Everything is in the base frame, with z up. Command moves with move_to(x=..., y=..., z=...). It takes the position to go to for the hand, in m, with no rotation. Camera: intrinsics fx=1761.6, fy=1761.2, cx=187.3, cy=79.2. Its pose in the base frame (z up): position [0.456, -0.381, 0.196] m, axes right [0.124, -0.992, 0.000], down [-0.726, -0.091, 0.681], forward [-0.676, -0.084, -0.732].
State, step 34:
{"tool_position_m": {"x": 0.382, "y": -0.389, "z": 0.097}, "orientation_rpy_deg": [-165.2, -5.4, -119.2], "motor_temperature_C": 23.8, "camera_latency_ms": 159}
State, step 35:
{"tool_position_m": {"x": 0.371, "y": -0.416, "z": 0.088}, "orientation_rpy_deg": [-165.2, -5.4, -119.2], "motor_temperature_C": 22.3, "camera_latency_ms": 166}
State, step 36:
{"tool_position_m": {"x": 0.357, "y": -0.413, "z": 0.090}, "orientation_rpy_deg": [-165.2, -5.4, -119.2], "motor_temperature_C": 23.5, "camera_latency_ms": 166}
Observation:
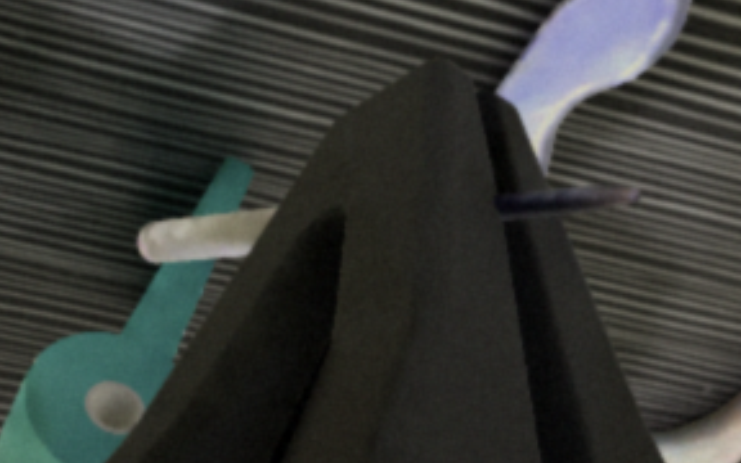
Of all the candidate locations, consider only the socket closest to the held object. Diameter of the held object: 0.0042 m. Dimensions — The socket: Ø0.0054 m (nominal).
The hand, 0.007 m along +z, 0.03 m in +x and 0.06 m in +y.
move_to(x=0.387, y=-0.353, z=0.097)
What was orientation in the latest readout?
[-165.2, -5.4, -119.2]
